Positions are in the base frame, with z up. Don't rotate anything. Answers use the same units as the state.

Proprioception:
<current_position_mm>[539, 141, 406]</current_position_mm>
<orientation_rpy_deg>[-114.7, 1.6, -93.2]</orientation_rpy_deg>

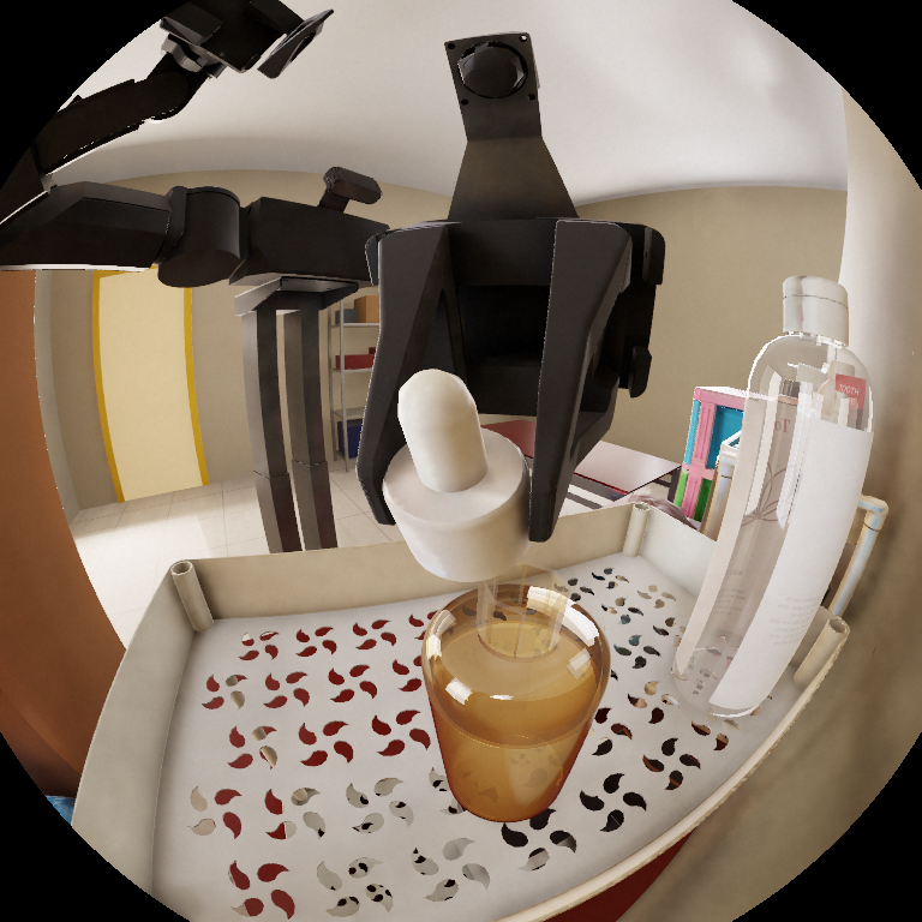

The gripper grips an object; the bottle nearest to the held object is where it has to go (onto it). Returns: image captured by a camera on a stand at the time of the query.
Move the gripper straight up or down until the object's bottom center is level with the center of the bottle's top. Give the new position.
[539, 141, 391]
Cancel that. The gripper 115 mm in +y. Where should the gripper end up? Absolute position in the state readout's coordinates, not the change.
[539, 256, 406]
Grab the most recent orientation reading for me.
[-114.7, 1.6, -93.2]
